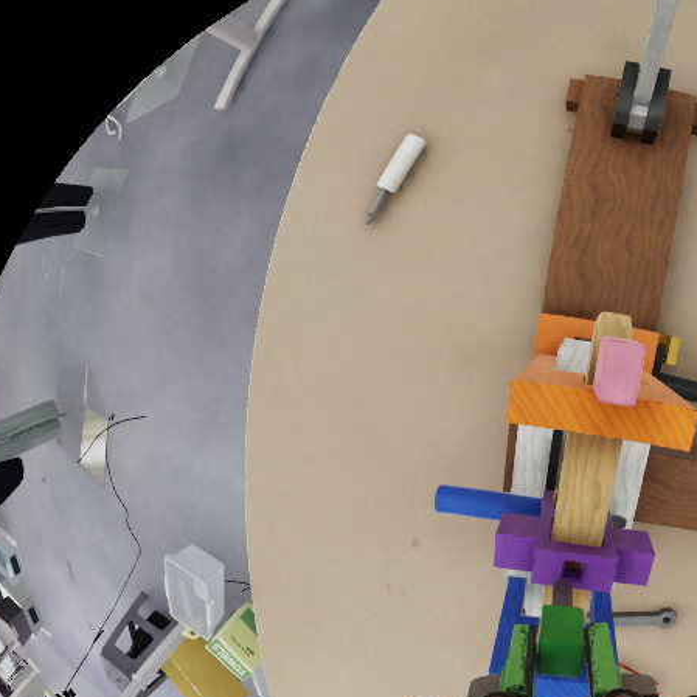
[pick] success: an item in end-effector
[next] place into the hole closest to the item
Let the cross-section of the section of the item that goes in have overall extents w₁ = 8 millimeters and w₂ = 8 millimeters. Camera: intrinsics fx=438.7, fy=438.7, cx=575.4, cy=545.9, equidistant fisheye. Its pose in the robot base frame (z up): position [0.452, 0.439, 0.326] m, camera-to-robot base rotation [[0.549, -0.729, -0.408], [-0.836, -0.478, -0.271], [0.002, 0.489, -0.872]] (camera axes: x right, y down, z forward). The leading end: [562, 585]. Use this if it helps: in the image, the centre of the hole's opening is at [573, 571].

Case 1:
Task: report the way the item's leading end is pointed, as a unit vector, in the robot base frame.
[-0.08, -0.03, -1.00]

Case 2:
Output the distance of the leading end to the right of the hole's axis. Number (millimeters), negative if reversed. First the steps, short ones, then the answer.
Leading end at [562, 585], hole at [573, 571]
Gap along the axis ≈ 1.1 mm
Pushed straight in, it lands at [562, 584]
Its miss has a component of 11.3 px to the left
Scale that way ≈ 2.29 px/mm
Offset = 11.3 / 2.29 = 4.9 mm
Final answer: -4.9

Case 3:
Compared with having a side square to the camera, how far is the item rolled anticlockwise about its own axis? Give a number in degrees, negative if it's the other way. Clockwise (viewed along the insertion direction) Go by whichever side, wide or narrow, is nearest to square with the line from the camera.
-5

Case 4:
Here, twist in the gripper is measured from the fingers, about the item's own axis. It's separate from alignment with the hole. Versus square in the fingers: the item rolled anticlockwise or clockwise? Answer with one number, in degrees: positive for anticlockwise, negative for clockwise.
-6

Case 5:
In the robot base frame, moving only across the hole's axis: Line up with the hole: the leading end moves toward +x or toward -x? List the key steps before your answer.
Move to the right ≈ 5.0 mm, along [0.52, -0.85, 0.00]
Move away from the viewer ≈ -6.7 mm, along [-0.85, -0.52, 0.00]
x: 5.0 × 0.52 + -6.7 × -0.85 = 8.3 mm
Final answer: +x

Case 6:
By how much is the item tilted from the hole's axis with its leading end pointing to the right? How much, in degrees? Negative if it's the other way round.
-1

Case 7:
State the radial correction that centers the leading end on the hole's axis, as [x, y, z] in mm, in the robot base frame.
[8.3, -0.7, 0.0]

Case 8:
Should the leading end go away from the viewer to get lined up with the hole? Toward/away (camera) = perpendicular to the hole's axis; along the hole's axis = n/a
no

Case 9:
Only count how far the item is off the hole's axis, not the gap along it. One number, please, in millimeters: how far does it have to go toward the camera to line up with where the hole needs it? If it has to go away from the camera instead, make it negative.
+6.7 mm

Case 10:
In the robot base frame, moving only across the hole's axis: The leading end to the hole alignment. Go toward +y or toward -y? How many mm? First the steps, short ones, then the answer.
Move to the right ≈ 5.0 mm, along [0.52, -0.85, 0.00]
Move away from the viewer ≈ -6.7 mm, along [-0.85, -0.52, 0.00]
y: 5.0 × -0.85 + -6.7 × -0.52 = -0.8 mm
Final answer: 0.8 mm -y

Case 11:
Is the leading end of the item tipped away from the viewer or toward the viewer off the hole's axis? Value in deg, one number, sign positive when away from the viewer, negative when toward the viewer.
5

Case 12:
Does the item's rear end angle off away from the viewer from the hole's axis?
no
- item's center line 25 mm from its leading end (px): [561, 617]
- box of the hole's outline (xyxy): [561, 561, 586, 581]
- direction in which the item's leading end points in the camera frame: [-0.02, -0.42, 0.91]
